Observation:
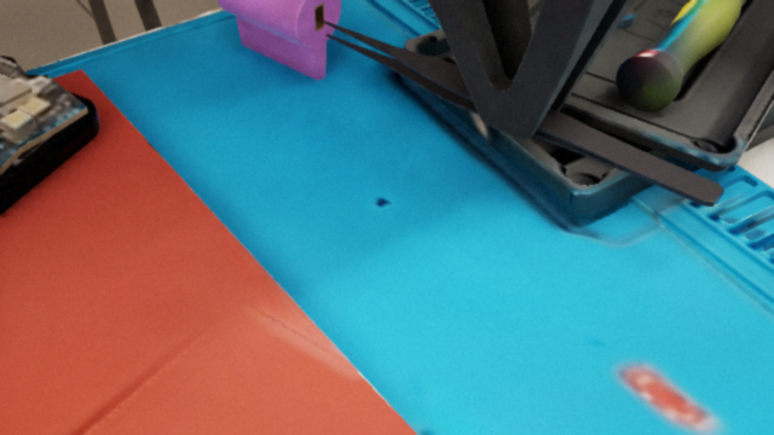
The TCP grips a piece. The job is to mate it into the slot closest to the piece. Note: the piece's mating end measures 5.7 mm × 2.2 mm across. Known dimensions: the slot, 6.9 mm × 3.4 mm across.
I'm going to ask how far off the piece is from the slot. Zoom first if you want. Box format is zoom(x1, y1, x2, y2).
zoom(260, 0, 390, 130)
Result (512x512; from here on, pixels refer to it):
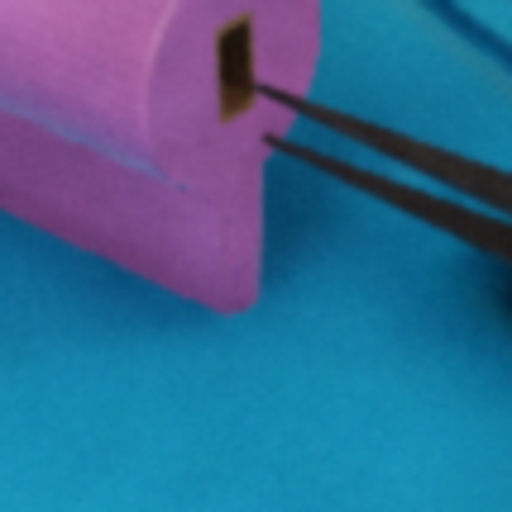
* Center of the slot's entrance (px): x=235, y=68
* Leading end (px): x=259, y=111
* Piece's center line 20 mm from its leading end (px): x=463, y=197
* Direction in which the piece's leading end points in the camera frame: [-0.77, -0.41, 0.49]
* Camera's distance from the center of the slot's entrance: 29.4 cm
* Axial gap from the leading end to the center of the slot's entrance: 2 mm
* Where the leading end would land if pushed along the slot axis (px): x=234, y=101
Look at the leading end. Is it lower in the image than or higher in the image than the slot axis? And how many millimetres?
Lower, 2 mm
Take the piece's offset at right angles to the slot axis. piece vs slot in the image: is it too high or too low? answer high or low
low
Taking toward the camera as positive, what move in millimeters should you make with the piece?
1 mm
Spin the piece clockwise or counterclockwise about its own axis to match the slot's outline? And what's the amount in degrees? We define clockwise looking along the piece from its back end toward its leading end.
Clockwise, 7.2 degrees
